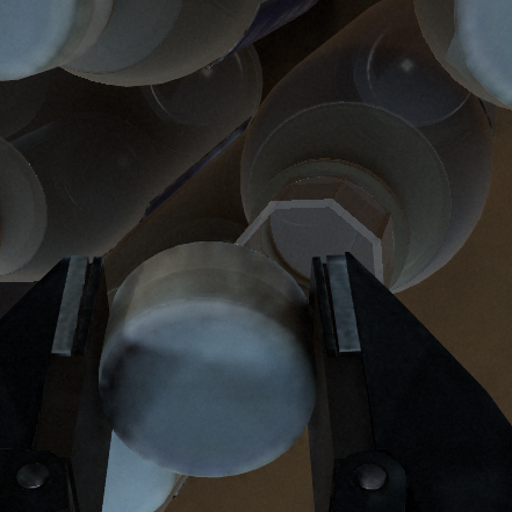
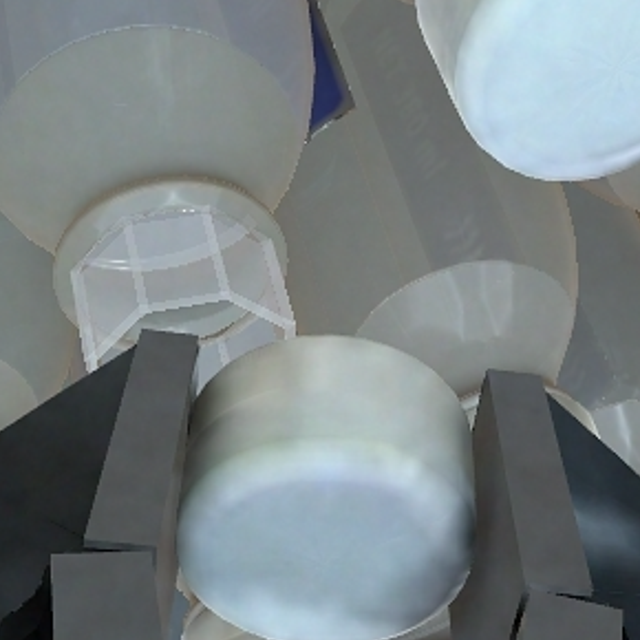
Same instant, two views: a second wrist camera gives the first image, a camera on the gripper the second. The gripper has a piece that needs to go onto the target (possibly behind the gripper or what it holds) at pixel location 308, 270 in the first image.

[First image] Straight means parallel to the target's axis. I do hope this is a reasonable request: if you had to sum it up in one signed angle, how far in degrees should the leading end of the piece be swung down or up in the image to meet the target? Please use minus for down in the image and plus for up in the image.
-7°

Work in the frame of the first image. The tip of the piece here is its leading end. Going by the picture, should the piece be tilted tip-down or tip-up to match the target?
tip-down

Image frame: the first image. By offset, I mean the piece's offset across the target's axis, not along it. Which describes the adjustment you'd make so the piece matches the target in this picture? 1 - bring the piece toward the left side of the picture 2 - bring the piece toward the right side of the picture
2

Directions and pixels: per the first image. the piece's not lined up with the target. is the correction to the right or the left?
to the right

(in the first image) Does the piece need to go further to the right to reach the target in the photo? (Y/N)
Y

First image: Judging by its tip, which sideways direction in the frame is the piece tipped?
Left

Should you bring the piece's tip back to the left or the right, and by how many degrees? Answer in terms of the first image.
The right, 15°

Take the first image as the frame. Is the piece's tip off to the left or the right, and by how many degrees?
The left, 15°

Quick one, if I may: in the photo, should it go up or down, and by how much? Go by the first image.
Up, 5 mm

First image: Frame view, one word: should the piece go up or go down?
up

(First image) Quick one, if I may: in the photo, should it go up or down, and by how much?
Up, 5 mm
